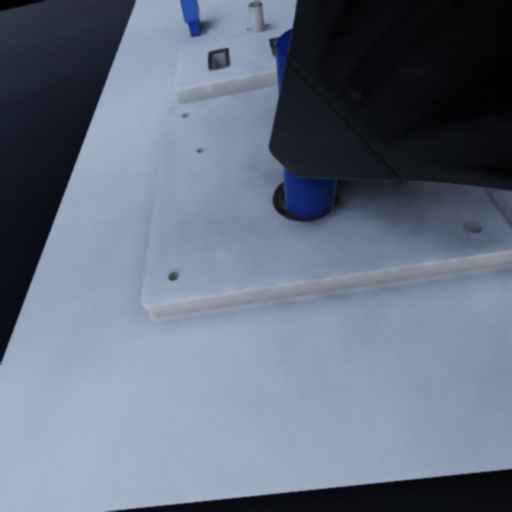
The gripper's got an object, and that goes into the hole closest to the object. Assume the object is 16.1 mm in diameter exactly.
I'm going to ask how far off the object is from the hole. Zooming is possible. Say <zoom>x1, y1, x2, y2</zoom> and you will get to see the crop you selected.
<zoom>250, 140, 360, 250</zoom>
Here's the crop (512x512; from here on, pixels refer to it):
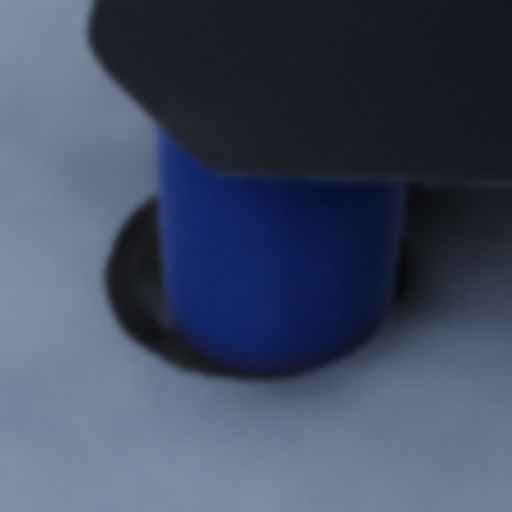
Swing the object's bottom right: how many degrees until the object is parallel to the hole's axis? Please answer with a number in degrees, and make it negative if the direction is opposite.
2
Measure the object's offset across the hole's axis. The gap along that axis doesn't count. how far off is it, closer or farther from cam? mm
closer, 4.0 mm
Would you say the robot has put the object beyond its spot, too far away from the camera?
No
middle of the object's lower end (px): (278, 291)
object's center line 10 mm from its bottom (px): (280, 186)
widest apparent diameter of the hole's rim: 235 px
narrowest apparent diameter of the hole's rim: 167 px
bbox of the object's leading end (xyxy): [164, 211, 393, 378]
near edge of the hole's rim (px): (257, 354)
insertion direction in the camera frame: [0.15, 0.57, 0.81]
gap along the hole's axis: 1.4 mm
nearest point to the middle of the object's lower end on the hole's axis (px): (253, 252)
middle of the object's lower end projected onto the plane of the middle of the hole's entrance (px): (278, 304)
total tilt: 2 degrees
